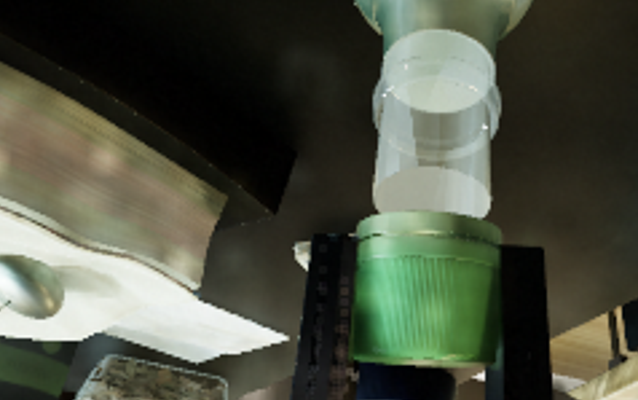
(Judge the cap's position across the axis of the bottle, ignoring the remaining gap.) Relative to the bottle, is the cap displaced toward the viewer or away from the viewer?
Away from the viewer
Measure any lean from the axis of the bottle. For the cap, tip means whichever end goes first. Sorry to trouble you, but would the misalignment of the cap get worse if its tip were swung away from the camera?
No
